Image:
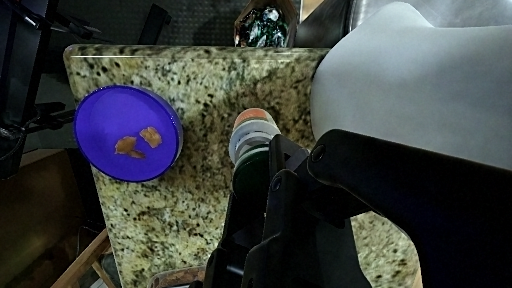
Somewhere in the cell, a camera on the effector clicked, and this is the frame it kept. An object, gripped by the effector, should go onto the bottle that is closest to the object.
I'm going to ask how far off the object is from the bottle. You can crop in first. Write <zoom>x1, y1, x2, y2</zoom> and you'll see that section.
<zoom>190, 80, 340, 230</zoom>
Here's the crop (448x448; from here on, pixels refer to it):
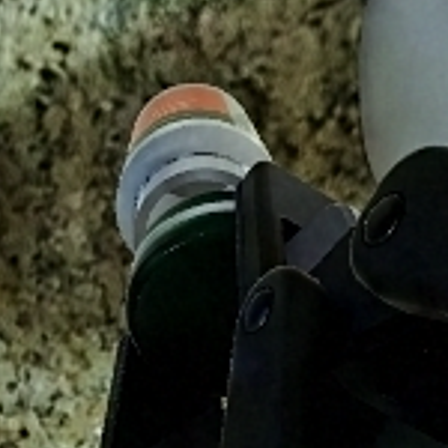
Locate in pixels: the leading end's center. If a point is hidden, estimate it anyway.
(232, 276)
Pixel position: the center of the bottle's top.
(204, 236)
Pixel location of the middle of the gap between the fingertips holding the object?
(226, 273)
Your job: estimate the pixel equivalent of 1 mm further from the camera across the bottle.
3.5
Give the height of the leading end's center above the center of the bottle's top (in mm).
40.5
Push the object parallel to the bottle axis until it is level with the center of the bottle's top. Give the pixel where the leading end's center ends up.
(218, 206)
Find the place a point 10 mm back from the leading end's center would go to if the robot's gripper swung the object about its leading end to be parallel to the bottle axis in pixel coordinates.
(237, 300)
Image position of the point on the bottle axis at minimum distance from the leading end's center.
(213, 313)
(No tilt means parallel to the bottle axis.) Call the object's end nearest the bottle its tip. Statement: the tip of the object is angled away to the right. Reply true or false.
true
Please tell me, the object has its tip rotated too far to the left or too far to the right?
Too far to the right.
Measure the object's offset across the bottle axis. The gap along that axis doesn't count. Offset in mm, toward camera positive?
7.5 mm
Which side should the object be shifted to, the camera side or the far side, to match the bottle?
The far side, 7.5 mm.
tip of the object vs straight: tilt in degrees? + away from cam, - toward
-10°
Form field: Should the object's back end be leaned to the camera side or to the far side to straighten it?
The back end should be leaned 10° to the camera side.
